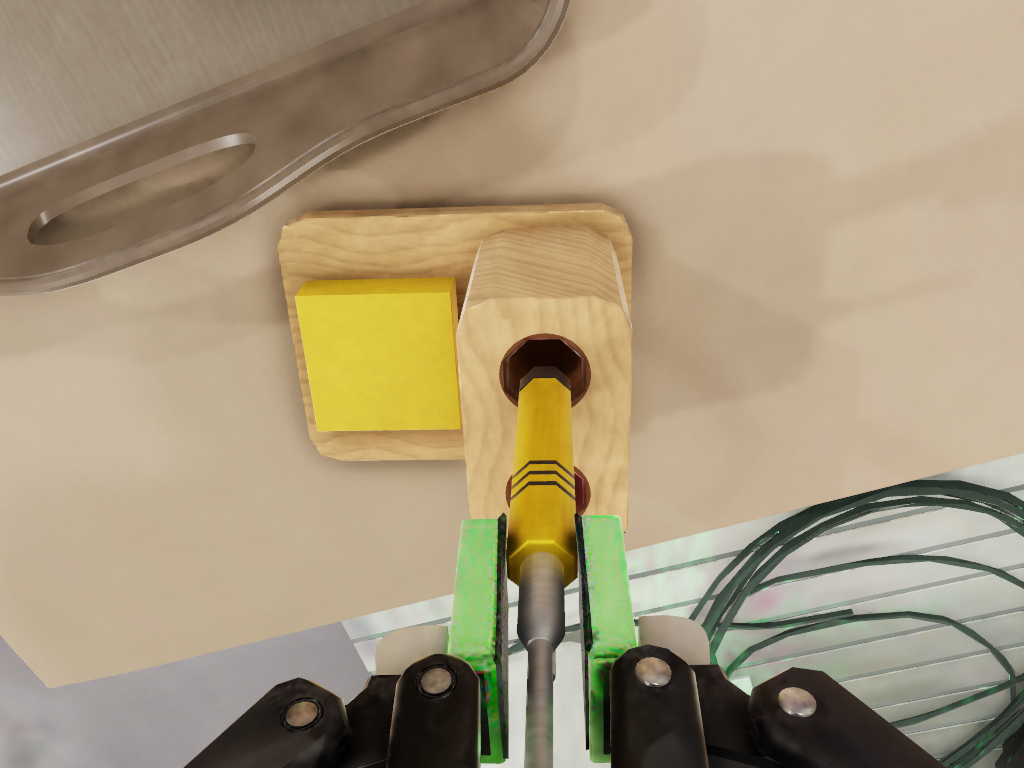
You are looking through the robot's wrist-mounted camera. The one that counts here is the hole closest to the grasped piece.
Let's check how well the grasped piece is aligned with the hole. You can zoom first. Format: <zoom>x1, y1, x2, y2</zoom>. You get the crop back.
<zoom>430, 290, 670, 530</zoom>
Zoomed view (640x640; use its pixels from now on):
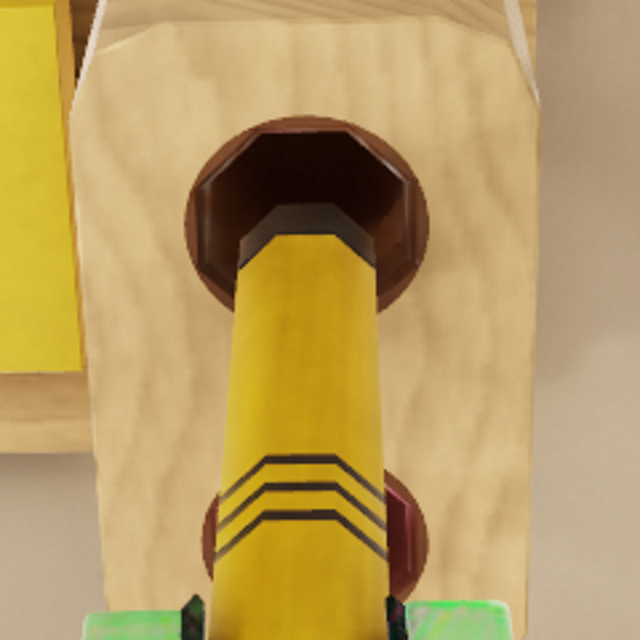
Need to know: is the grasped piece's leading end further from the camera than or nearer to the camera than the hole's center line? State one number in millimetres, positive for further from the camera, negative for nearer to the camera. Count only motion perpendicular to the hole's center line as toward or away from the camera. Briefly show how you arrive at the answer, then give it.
Leading end at (307, 259), hole at (306, 227)
Gap along the axis ≈ 4.0 mm
Pushed straight in, it lands at (307, 241)
Its miss has a component of 13.5 px further from the camera
Scale that way ≈ 8.96 px/mm
Offset = 13.5 / 8.96 = 1.5 mm
=> 1.5
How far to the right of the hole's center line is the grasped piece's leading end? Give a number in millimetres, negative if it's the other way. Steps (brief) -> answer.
Leading end at (307, 259), hole at (306, 227)
Gap along the axis ≈ 4.0 mm
Pushed straight in, it lands at (307, 241)
Its miss has a component of 1.7 px to the right
Scale that way ≈ 10.03 px/mm
Offset = 1.7 / 10.03 = 0.2 mm
=> 0.2
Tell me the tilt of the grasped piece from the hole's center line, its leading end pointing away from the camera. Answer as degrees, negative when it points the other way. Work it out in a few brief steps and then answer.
If it were straight, the grasped piece would be seen about 27° from end-on
It's seen about 26° from end-on
Its rear end leans 27 - 26 = 1° nearer to the camera, so its leading end points further from the camera
=> 1
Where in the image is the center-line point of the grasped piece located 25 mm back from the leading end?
(305, 384)
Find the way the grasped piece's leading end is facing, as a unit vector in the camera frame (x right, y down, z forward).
[0.04, -0.44, 0.90]
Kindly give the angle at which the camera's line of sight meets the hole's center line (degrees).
26
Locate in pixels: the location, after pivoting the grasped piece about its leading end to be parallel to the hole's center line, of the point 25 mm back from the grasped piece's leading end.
(305, 389)
